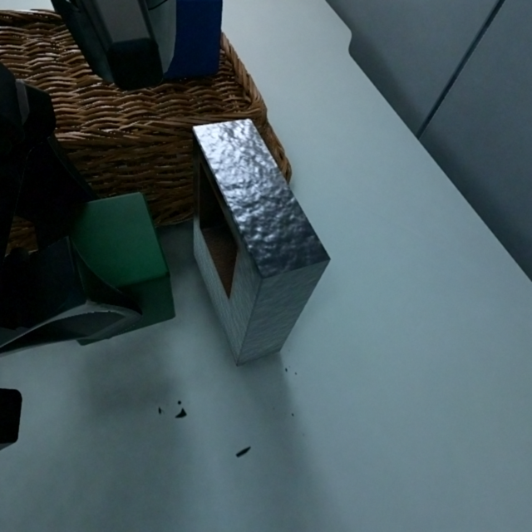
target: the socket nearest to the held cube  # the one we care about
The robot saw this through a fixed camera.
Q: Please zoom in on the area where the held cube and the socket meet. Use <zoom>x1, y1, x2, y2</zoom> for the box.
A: <zoom>30, 80, 320, 370</zoom>
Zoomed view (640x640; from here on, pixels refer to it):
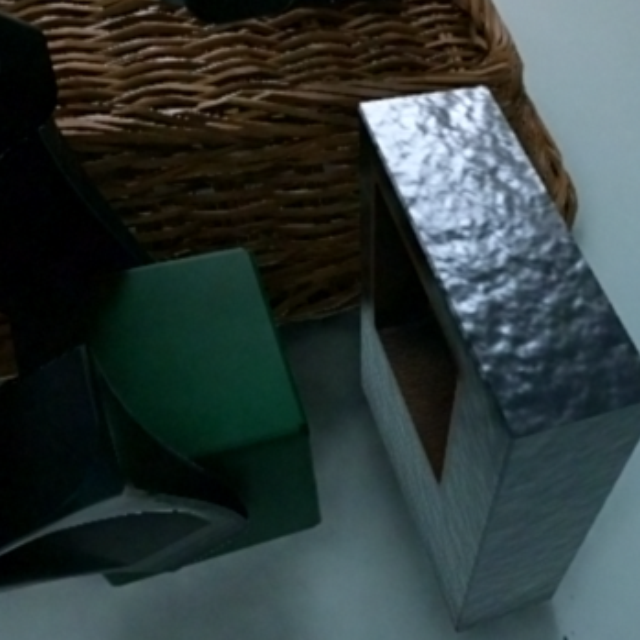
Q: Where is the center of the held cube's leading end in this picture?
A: x=289, y=392
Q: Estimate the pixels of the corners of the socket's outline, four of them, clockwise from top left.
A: x=375, y=179, x=459, y=367, x=439, y=489, x=374, y=326
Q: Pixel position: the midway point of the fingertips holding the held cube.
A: x=180, y=425
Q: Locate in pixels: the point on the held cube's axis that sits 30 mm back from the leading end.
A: x=154, y=426
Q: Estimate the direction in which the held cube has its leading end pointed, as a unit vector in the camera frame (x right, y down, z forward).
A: [0.92, -0.26, 0.31]
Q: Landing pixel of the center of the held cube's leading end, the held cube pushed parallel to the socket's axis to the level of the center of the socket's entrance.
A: x=403, y=364
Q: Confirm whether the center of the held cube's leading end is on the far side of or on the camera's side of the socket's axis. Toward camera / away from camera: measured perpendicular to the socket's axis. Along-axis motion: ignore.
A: Far side
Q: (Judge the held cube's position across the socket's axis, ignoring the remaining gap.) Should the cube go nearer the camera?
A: Yes
